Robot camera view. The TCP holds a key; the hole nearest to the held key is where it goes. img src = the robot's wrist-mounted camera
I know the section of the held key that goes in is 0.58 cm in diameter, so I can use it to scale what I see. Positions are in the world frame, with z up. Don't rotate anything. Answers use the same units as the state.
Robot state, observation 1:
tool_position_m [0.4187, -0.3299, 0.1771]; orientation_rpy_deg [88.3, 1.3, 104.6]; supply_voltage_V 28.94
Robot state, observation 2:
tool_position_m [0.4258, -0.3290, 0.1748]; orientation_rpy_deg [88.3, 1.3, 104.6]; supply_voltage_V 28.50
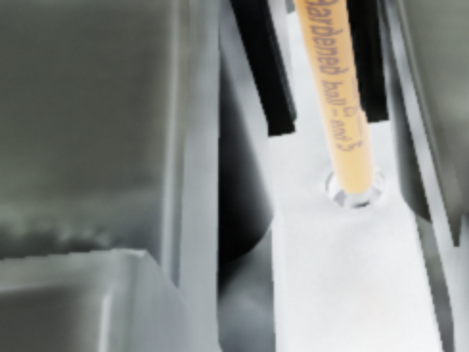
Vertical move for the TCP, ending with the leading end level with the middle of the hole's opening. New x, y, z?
[0.4258, -0.3290, 0.1692]
